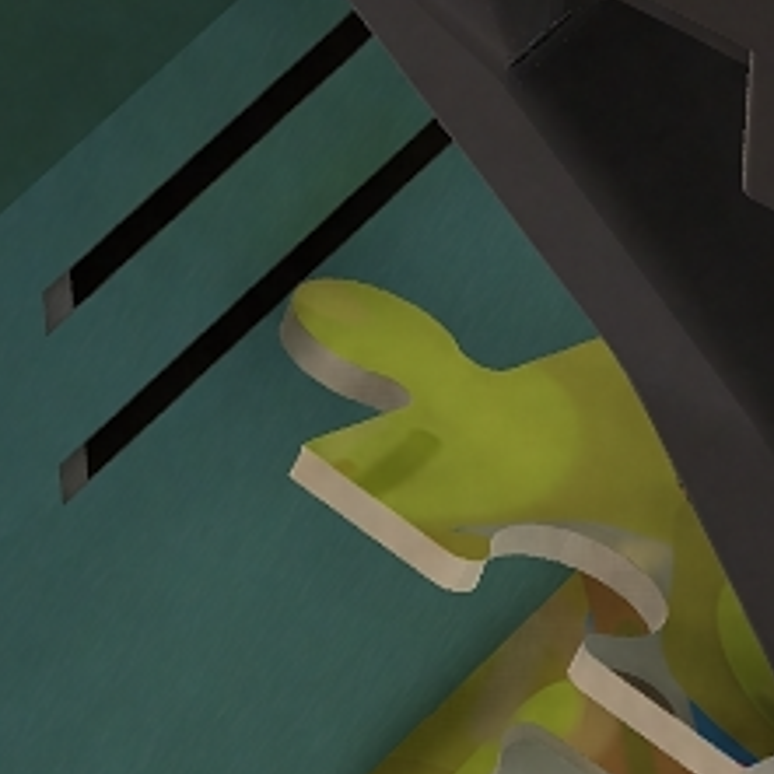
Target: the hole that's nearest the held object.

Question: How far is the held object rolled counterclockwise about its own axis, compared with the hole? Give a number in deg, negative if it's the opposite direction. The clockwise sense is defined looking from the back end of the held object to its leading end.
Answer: -34

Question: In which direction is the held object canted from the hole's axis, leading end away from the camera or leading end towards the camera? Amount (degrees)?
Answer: 0°

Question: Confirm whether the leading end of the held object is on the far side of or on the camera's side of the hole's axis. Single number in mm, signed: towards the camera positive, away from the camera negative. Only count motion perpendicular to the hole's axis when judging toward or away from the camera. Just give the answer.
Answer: -1
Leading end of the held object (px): (302, 296)
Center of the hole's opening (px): (282, 279)
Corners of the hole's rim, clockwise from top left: (84, 443), (471, 84), (472, 122), (88, 480)
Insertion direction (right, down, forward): [-0.76, -0.54, 0.36]
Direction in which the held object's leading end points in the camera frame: [-0.76, -0.55, 0.36]
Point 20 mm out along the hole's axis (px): (572, 483)
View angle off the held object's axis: 67°
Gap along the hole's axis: 1 mm
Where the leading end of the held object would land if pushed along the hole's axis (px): (285, 284)
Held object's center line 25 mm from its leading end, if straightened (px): (667, 552)
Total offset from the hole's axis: 1 mm
